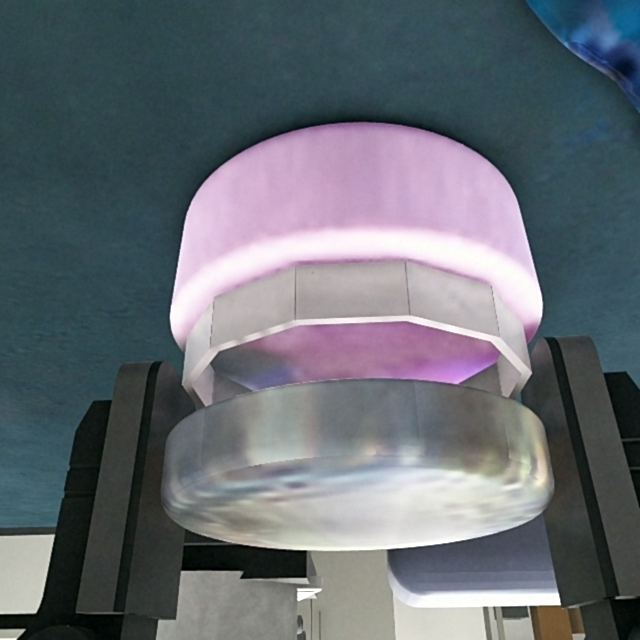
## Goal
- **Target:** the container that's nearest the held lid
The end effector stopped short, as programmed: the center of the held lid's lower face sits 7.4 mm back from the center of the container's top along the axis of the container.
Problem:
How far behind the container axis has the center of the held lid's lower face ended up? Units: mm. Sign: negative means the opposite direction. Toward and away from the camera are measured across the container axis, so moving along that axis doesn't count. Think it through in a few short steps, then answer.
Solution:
Leading end at (354, 452), container at (355, 396)
Gap along the axis ≈ 7.4 mm
Pushed straight on, it lands at (352, 409)
Its miss has a component of 13.1 px away from the viewer
Scale that way ≈ 2.14 px/mm
Offset = 13.1 / 2.14 = 6.1 mm
So: 6.1
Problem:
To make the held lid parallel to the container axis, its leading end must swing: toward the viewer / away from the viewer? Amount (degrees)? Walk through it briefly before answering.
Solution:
Leading end at (354, 452)
10 mm back along its center line: (357, 514)
If it were straight, that would be at (356, 515)
The difference has a component of 0.3 px toward the viewer
At about 1.23 px/mm, that's 0.3 / 1.23 = 0.2 mm
Its tail end leans asin(0.2 / 10) = 1° that way, so its leading end points away from the viewer
So: Toward, 1°
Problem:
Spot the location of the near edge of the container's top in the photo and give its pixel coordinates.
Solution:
(352, 315)
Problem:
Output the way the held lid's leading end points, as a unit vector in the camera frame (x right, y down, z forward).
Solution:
[-0.02, -0.87, 0.49]
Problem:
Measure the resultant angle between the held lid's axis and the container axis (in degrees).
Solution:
1°
